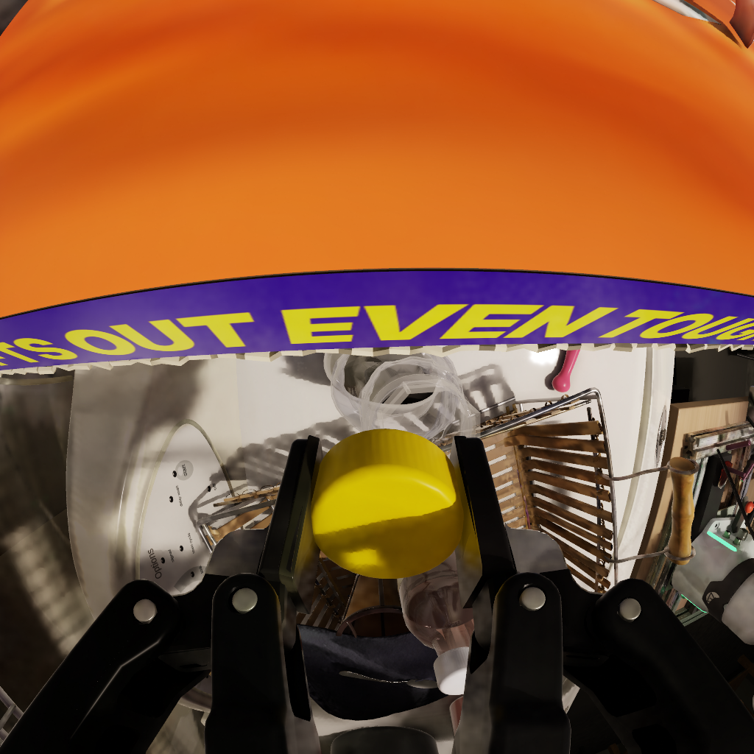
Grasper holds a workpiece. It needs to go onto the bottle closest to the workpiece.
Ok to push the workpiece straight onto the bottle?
No. Tilt the workpiece's tail end 7° right and 12° toward the camera, pivoting on its leading end. Move the workpiece 14.9 mm right and 5.3 mm toward the camera. Then guide it straight on.
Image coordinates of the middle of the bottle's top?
(430, 437)
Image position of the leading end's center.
(387, 488)
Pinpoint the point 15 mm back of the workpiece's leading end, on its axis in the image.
(386, 531)
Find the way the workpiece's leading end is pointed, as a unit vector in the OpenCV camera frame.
[0.03, -0.38, 0.92]
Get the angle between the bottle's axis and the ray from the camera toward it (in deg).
20°
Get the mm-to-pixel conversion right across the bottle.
3.6
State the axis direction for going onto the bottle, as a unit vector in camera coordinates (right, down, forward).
[-0.03, -0.15, 0.99]
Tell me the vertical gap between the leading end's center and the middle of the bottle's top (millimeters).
11.4 mm
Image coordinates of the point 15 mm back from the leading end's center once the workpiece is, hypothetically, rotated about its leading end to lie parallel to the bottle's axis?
(391, 518)
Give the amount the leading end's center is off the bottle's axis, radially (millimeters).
15.9 mm
